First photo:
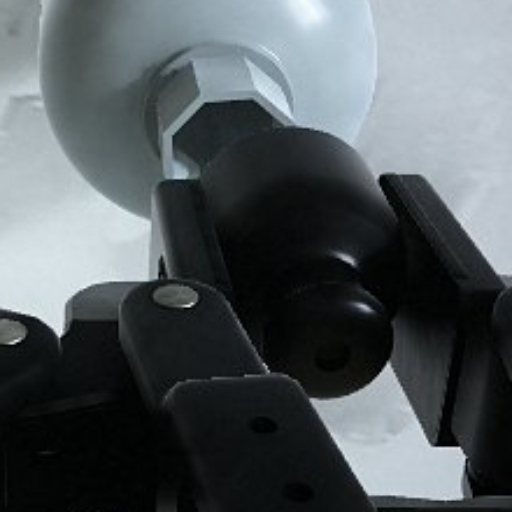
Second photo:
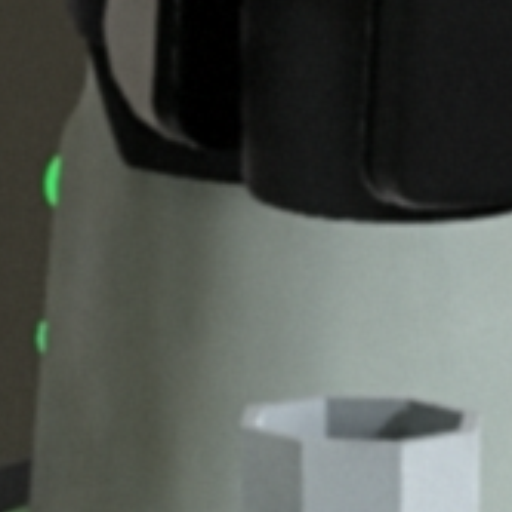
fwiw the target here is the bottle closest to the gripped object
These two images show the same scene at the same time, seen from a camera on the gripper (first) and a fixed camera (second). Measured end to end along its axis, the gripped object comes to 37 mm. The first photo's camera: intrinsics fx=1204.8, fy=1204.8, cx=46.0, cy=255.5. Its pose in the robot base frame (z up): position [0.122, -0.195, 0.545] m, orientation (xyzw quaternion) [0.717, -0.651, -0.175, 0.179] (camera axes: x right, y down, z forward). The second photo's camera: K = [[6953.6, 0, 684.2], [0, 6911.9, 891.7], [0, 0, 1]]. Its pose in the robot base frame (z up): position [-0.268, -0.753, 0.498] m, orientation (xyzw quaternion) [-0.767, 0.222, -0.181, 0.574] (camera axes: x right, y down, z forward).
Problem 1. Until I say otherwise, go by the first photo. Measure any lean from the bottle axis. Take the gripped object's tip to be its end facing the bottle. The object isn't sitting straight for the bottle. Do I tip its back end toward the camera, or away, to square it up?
Toward
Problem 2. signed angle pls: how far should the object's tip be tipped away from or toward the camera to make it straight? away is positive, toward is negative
+2°
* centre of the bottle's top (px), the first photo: (229, 153)
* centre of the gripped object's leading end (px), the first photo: (280, 210)
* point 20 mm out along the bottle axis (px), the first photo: (245, 209)
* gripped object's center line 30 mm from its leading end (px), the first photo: (320, 325)
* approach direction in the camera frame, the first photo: [0.02, -0.48, 0.87]
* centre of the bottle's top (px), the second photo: (360, 418)
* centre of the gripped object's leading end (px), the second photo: (399, 194)
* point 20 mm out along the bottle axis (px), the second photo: (362, 199)
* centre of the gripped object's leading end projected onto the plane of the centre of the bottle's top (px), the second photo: (397, 427)
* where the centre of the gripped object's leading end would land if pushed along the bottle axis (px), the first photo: (260, 150)
